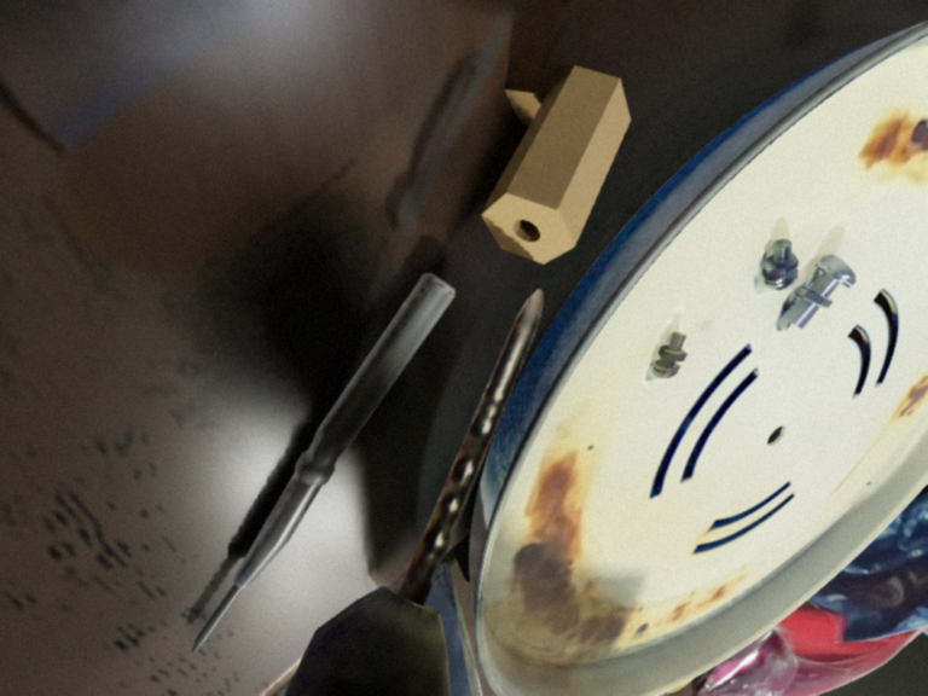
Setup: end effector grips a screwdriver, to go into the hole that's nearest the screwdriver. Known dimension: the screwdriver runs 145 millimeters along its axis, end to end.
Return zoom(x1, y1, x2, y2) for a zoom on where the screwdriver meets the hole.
zoom(410, 190, 680, 460)
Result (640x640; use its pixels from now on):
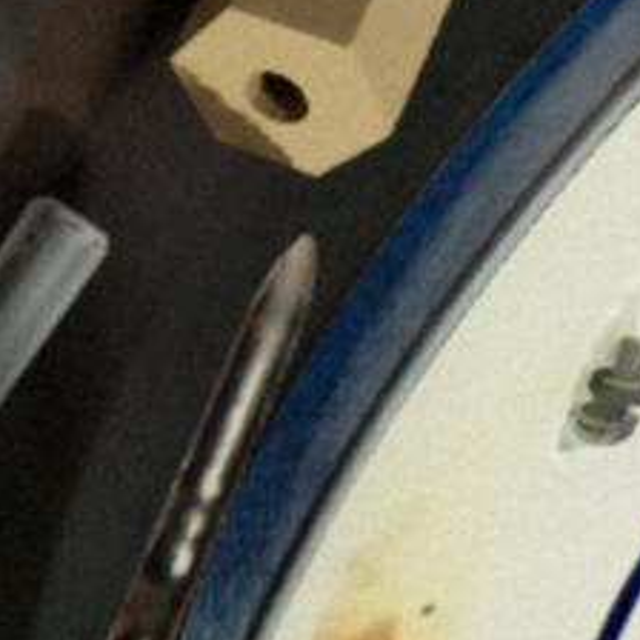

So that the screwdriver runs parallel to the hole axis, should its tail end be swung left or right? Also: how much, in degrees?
left, 1°

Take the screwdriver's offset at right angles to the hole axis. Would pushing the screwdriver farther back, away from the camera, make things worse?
Yes
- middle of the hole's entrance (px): (275, 97)
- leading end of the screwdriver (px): (308, 240)
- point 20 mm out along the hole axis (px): (159, 329)
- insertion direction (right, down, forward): [0.42, -0.83, 0.38]
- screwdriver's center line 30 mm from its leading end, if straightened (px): (145, 596)
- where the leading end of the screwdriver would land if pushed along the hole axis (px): (326, 200)
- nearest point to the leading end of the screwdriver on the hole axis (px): (254, 139)
